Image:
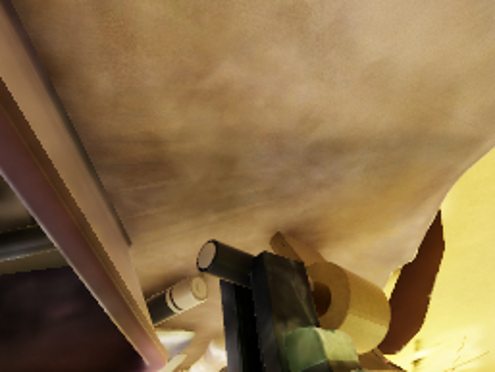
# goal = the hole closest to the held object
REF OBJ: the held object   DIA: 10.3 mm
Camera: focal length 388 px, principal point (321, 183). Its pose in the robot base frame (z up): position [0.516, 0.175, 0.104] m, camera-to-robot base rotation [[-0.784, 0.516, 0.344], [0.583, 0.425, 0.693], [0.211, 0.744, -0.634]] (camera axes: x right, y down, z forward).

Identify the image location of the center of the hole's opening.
(316, 299)

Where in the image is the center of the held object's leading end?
(305, 291)

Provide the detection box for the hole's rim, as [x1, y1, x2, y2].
[301, 281, 331, 318]

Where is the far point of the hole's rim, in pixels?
(303, 295)

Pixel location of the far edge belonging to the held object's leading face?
(295, 287)

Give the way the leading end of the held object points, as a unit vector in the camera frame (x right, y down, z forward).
[0.63, 0.42, 0.66]

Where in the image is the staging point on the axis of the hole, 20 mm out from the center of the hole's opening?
(283, 287)

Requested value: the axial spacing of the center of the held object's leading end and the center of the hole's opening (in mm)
12.1 mm

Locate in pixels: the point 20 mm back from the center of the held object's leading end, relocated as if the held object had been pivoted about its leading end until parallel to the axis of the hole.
(268, 277)

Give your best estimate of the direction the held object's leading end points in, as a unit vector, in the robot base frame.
[-0.05, 1.00, 0.03]

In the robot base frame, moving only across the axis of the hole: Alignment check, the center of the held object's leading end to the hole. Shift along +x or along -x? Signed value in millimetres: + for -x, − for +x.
-3.7

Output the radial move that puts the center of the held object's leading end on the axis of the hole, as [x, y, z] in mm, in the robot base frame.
[3.7, 0.0, -0.9]

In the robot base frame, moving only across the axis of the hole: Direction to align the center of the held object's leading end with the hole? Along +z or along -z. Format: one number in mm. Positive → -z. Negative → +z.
+0.9

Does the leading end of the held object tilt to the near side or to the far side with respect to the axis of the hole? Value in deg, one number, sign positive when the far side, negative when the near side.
-3

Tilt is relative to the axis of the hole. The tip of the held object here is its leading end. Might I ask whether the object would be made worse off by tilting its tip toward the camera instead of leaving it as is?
Yes

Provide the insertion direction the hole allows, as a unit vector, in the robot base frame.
[0.00, 1.00, 0.00]

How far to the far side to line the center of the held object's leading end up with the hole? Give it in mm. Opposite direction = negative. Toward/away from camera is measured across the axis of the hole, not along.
+3.4
